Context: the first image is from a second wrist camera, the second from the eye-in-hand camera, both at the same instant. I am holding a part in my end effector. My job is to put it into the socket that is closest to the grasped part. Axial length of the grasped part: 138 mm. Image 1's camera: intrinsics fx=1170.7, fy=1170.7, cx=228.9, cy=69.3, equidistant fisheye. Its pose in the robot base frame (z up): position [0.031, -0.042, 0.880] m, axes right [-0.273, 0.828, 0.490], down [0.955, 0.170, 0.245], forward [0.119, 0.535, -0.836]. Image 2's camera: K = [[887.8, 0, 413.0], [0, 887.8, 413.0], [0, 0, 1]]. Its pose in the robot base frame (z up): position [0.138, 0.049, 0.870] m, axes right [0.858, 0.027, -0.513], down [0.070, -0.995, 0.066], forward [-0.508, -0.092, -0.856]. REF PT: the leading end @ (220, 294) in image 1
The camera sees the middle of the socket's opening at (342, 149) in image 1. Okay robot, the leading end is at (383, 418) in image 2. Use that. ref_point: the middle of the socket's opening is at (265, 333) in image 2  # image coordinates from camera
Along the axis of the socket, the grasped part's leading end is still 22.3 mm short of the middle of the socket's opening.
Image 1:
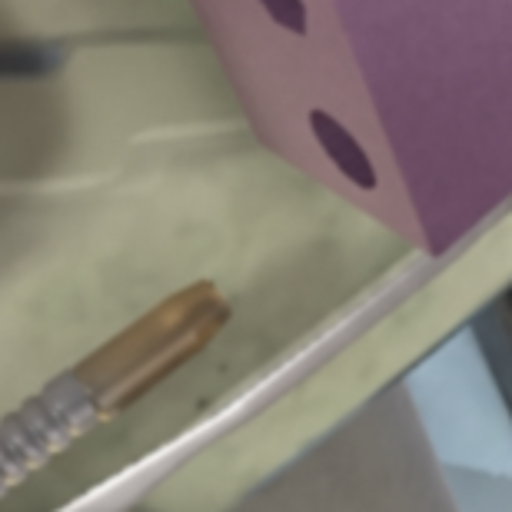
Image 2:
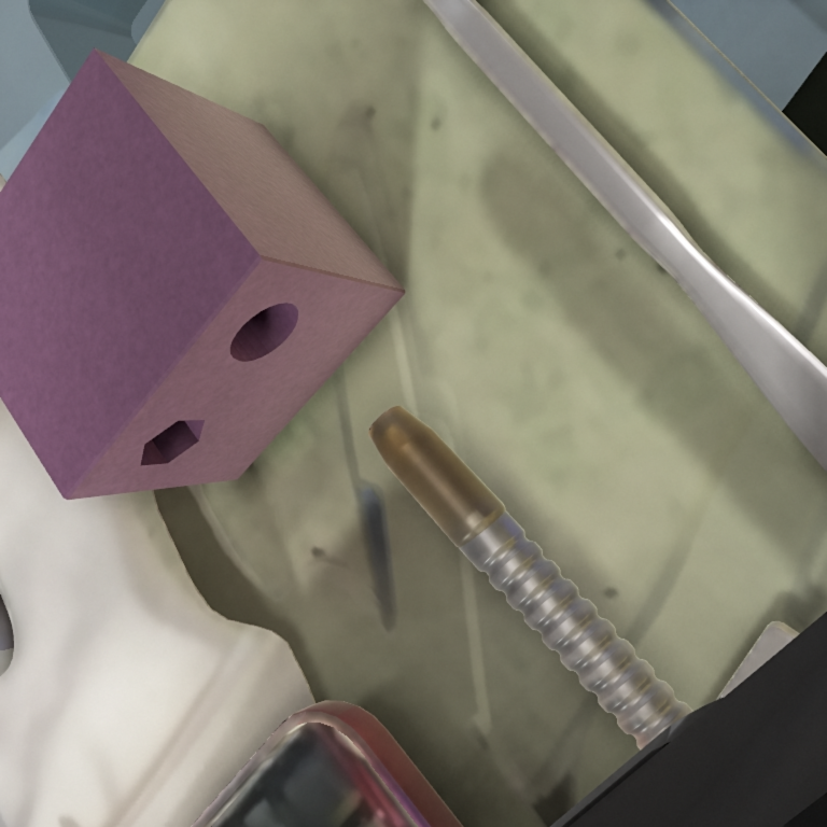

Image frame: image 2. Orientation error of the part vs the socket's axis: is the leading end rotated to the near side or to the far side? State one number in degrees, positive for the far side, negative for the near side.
-1
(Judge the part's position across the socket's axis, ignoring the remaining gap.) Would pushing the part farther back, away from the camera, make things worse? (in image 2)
No
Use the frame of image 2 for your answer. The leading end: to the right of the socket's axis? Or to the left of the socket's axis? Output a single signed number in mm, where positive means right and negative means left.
6
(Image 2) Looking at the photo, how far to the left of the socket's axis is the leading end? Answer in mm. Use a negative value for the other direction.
-6
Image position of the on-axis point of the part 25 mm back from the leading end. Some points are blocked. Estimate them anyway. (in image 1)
(56, 421)
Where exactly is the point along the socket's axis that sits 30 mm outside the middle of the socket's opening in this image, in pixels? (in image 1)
(149, 301)
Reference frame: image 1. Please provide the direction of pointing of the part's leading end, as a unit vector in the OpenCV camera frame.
[0.78, -0.59, 0.22]
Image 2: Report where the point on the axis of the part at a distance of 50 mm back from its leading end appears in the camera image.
(651, 715)
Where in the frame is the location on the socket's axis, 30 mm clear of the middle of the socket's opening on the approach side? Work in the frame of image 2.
(387, 491)
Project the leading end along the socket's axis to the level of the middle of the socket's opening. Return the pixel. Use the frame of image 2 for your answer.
(290, 302)
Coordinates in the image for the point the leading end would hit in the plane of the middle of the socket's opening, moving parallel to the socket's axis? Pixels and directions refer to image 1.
(357, 184)
